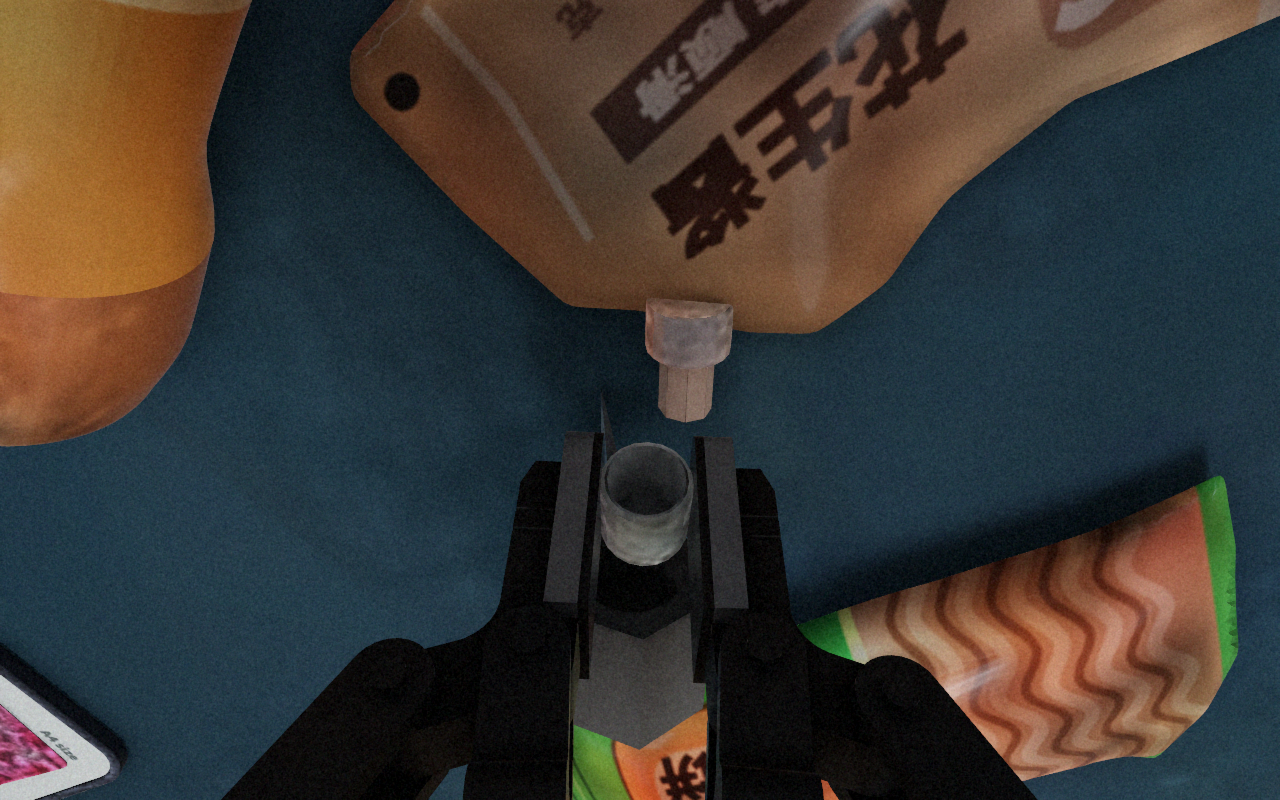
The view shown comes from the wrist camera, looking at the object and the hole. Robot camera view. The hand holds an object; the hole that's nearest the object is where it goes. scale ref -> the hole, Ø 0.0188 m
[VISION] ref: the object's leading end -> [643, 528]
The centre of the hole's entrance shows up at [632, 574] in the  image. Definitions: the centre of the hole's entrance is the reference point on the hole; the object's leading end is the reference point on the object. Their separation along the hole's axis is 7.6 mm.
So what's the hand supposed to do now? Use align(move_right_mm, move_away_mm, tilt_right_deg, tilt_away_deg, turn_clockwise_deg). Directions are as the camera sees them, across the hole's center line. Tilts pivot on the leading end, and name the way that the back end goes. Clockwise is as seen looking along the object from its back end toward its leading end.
align(-2.0, -4.7, 0, 22, 0)
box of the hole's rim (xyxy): [582, 540, 681, 612]
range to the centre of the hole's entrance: 17.5 cm
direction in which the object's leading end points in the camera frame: [-0.02, 0.56, 0.83]
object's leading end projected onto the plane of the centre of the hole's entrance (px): [643, 557]
